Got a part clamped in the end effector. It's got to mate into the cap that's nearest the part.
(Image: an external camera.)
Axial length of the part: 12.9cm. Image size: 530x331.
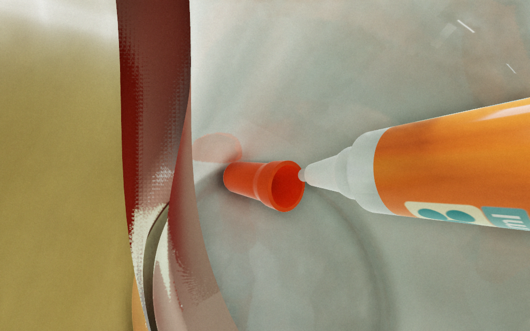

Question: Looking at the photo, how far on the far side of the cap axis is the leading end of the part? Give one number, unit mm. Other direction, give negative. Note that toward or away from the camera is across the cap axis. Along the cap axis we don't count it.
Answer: 2.4
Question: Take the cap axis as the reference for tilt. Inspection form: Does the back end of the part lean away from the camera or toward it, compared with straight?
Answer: The back end leans 11.7° toward the camera.
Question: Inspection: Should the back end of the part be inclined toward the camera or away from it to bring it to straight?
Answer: The back end should be inclined 11.7° away from the camera.
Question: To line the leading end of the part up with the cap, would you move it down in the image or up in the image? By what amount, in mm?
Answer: down, 3.9 mm
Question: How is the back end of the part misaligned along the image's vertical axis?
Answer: Tilted up
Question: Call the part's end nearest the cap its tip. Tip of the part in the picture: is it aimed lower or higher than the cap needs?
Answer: lower
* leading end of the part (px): (301, 175)
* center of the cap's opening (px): (287, 186)
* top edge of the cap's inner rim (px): (291, 164)
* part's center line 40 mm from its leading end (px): (465, 167)
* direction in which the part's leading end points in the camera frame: [-0.48, 0.06, 0.87]
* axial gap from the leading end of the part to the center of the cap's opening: 2.6 mm
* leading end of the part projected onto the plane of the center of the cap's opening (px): (295, 174)
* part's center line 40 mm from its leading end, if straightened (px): (481, 199)
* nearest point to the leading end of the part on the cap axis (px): (293, 187)
